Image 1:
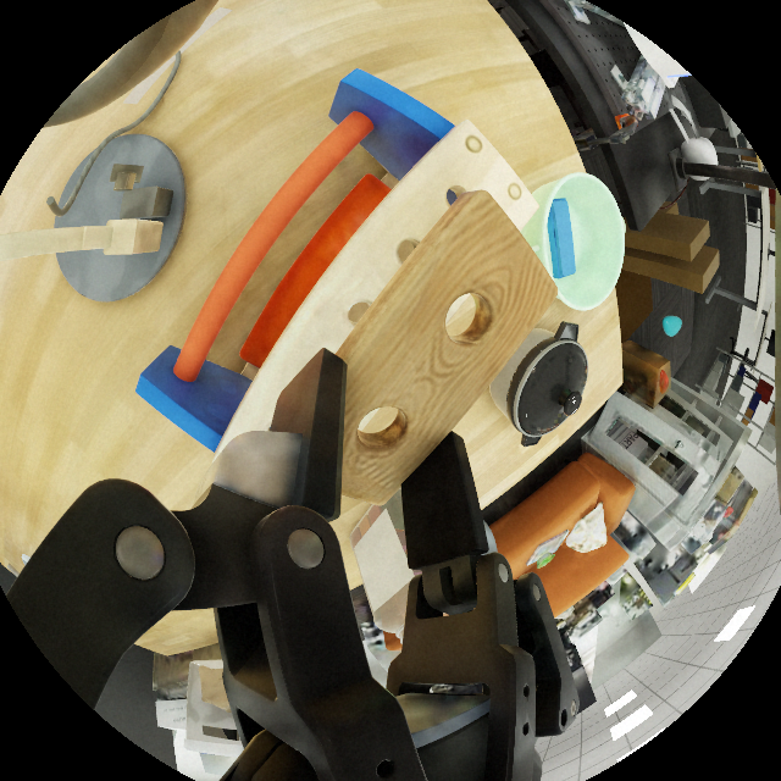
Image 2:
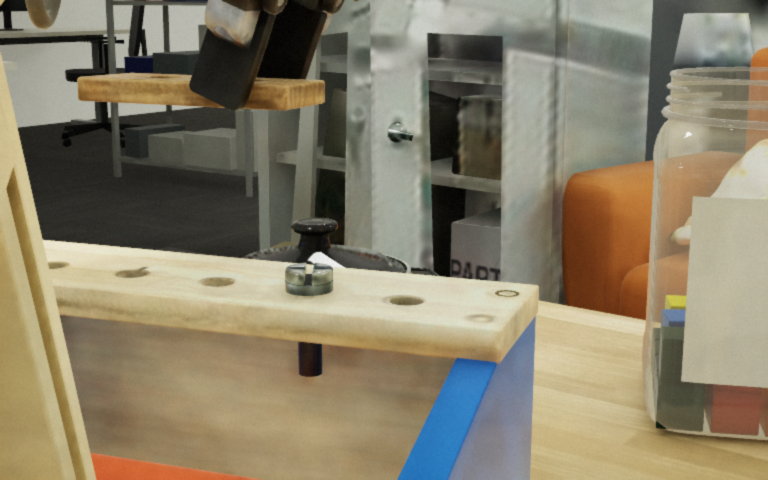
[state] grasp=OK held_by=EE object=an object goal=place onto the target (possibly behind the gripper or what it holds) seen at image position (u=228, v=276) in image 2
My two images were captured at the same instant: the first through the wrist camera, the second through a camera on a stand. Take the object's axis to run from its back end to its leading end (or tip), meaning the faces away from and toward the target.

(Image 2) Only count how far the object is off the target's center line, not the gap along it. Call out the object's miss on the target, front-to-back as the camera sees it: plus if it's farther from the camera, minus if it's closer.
-8.8 mm
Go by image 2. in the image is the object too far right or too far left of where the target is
too far left
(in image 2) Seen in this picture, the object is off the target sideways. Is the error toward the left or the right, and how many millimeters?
Toward the left, 8.3 mm
